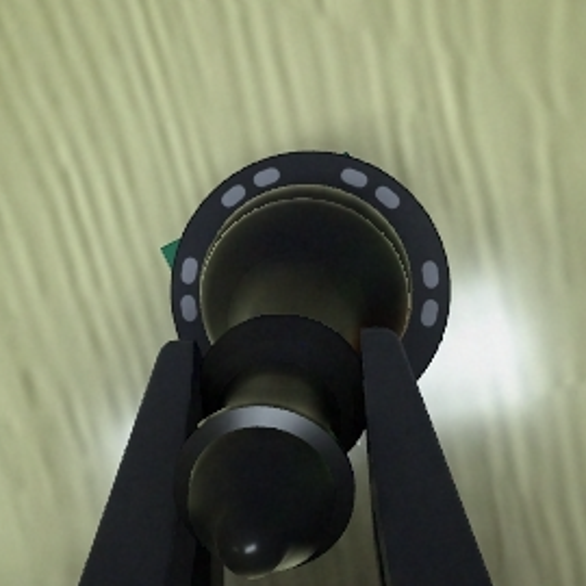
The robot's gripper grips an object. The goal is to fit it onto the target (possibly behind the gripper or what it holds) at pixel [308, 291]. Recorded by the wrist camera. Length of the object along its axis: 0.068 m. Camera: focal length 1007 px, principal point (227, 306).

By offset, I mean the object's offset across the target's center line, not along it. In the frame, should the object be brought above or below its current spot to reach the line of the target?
Below
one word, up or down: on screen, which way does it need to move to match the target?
down
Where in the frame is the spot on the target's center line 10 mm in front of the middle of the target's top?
(306, 292)
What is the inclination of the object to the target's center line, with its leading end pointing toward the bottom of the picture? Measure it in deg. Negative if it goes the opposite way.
-15.9
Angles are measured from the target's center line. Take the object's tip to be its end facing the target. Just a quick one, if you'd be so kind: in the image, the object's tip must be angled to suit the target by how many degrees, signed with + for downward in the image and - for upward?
+15.9°
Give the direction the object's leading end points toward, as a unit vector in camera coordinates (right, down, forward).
[0.14, -0.31, 0.94]
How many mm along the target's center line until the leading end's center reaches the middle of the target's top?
Can't tell exactly from nearly end-on: roughly 2 to 17 mm. A side view would settle it.
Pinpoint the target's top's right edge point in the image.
(452, 291)
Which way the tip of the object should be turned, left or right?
It should be turned to the left.
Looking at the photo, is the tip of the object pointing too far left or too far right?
It's pointing too far right.
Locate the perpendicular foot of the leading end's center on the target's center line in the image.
(307, 292)
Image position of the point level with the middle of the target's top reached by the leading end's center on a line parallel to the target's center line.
(307, 284)
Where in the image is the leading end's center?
(306, 285)
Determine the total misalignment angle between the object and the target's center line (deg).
16.1 deg
